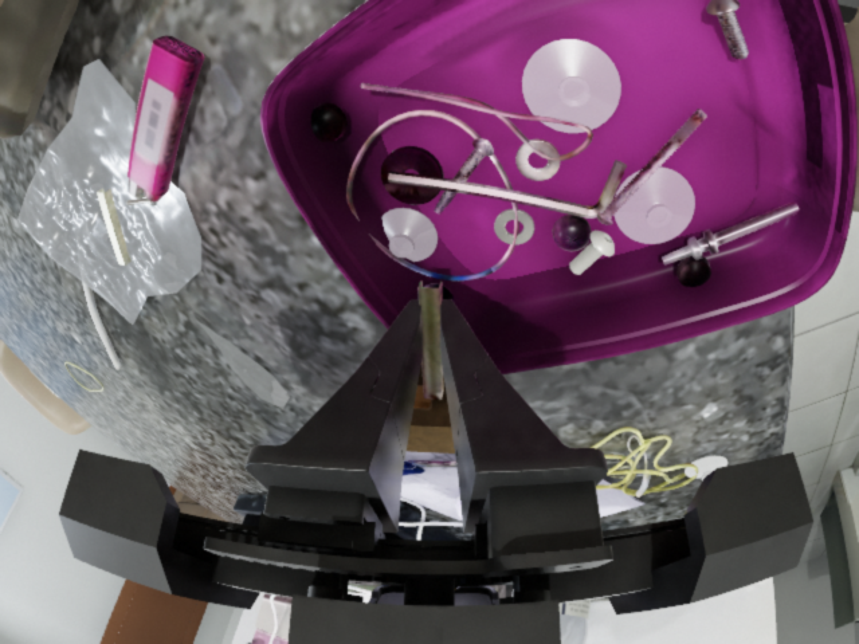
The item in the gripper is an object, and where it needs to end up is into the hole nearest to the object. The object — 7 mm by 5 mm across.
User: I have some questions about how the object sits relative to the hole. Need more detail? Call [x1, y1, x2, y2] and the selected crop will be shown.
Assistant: [370, 300, 510, 440]
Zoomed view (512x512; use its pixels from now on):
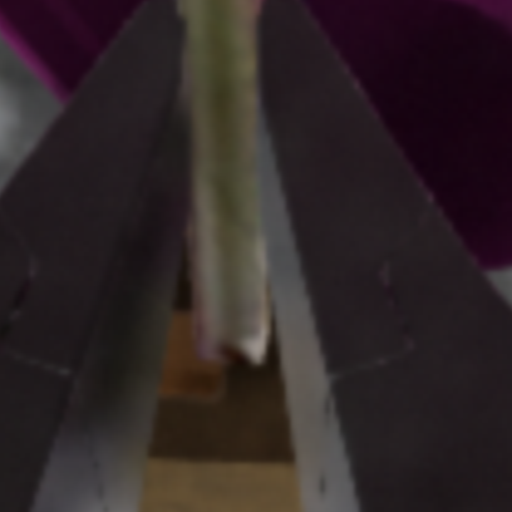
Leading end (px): (231, 346)
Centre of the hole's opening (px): (163, 354)
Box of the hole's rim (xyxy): [99, 313, 225, 396]
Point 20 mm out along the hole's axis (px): (147, 232)
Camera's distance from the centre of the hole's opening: 16.6 cm
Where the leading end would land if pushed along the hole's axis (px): (232, 352)
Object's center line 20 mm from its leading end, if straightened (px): (222, 222)
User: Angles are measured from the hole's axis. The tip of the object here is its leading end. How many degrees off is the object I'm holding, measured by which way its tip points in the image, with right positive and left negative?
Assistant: -2.0°
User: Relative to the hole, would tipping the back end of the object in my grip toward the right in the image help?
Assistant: No
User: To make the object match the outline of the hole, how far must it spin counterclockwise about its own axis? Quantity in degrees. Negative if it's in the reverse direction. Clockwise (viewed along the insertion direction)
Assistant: 6.3
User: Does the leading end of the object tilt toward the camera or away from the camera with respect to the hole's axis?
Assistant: Toward
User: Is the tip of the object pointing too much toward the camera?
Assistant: Yes
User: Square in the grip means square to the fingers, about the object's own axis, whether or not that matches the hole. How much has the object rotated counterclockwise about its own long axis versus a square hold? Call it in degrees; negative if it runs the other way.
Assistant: -9.8
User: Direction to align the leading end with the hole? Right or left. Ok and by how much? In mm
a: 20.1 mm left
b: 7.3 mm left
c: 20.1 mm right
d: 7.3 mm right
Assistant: b
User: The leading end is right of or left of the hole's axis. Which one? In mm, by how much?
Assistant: 7.3 mm right
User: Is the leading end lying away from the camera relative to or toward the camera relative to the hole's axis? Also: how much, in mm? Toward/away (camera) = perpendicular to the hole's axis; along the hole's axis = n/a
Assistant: 0.7 mm toward
